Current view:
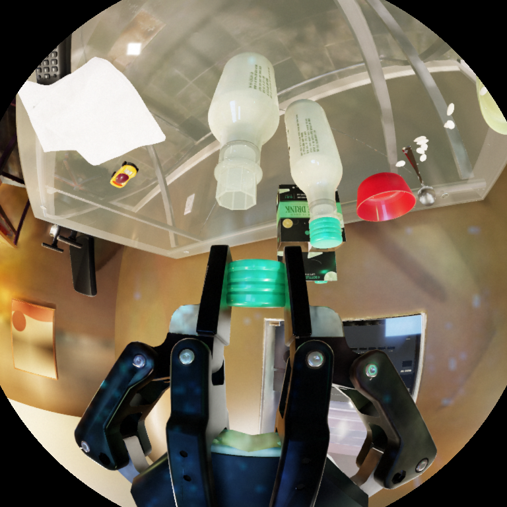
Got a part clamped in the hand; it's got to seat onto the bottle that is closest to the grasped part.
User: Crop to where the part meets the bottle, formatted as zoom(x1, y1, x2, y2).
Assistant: zoom(180, 160, 370, 350)
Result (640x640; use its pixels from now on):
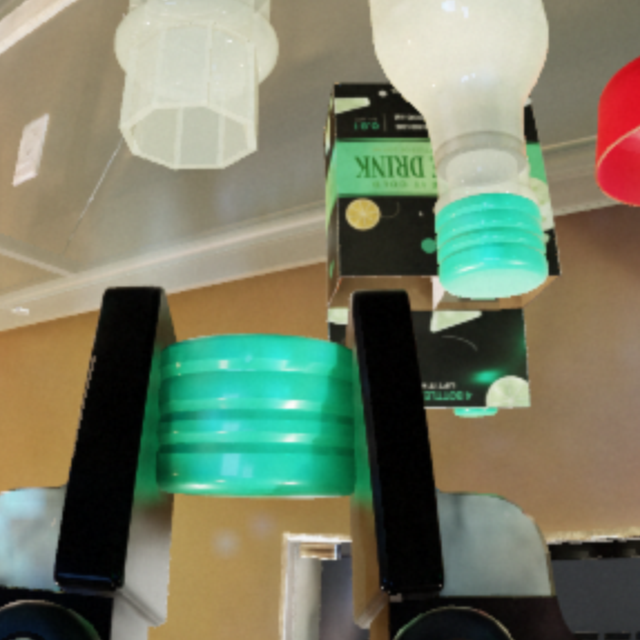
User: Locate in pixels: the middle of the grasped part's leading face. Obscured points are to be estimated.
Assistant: (259, 355)
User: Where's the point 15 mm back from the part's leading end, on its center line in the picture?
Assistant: (257, 474)
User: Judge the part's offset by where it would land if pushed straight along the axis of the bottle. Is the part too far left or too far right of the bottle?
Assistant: right
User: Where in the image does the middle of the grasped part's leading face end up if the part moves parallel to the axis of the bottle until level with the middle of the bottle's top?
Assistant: (263, 136)
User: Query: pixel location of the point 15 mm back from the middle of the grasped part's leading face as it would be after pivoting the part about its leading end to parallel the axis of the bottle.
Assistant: (256, 474)
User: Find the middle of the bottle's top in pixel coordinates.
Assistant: (189, 138)
